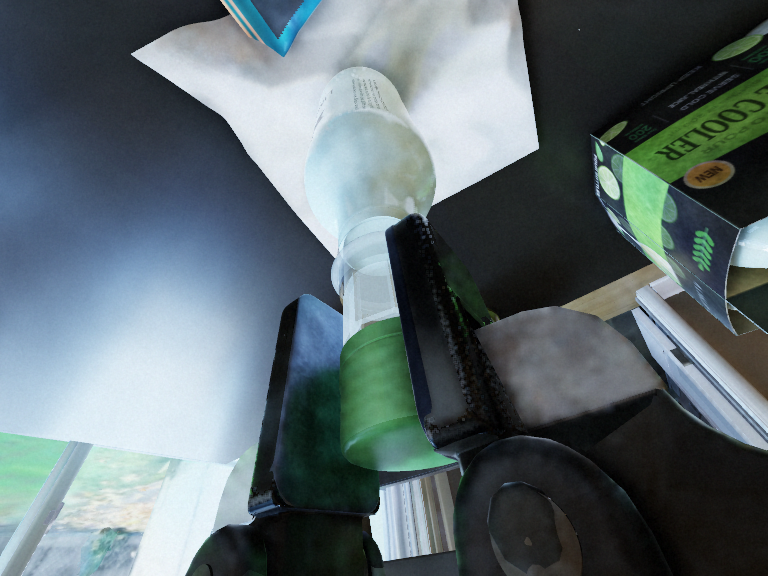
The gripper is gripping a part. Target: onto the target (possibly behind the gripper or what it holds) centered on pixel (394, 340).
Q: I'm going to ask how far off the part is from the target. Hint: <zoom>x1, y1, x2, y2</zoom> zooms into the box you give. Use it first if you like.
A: <zoom>300, 260, 520, 480</zoom>
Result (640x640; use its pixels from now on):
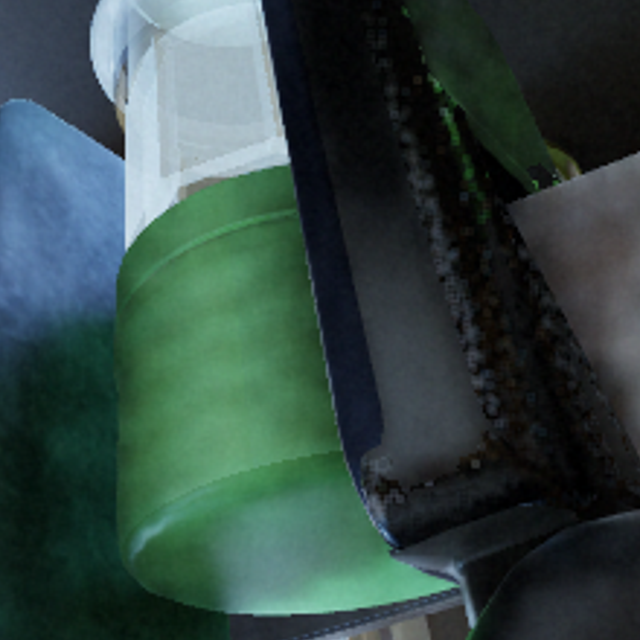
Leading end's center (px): (305, 280)
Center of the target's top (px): (275, 235)
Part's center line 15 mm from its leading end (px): (342, 509)
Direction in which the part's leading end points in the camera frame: [-0.09, -0.70, 0.71]
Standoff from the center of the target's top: 2.9 mm
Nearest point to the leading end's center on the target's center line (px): (280, 270)
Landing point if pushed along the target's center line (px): (299, 244)
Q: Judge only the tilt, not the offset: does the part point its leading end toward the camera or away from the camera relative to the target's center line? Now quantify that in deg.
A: Away, 1°
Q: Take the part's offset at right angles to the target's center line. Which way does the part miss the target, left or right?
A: right
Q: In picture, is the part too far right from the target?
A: Yes
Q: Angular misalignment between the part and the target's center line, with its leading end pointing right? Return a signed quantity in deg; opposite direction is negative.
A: +1
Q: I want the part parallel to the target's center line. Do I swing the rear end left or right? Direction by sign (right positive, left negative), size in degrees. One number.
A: +1
